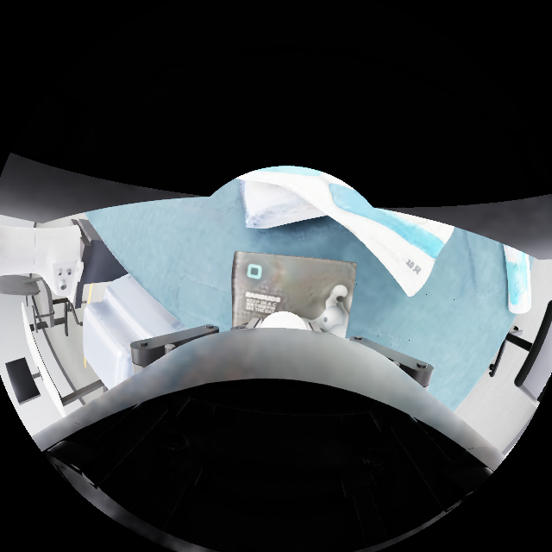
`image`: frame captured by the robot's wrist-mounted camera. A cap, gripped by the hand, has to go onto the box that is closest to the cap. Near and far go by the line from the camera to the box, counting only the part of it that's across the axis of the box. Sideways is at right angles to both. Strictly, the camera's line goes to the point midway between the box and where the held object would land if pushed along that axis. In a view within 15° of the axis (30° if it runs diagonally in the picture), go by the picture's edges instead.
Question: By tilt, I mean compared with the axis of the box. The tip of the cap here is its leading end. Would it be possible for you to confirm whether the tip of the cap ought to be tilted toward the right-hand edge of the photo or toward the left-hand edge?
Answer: It ought to be tilted toward the right-hand edge.
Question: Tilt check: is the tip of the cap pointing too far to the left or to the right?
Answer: left
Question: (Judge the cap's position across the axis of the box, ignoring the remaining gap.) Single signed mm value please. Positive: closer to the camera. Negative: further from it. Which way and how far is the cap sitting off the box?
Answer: -13
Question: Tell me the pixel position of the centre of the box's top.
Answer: (286, 313)
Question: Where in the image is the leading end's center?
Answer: (283, 332)
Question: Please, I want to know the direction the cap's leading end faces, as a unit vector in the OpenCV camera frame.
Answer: [0.07, -0.24, 0.97]
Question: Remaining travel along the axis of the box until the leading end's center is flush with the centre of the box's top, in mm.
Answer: Can't tell exactly from this far: about 1 to 20 mm. A closer look would settle it.
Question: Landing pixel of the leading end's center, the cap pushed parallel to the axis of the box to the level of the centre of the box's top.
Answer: (285, 328)
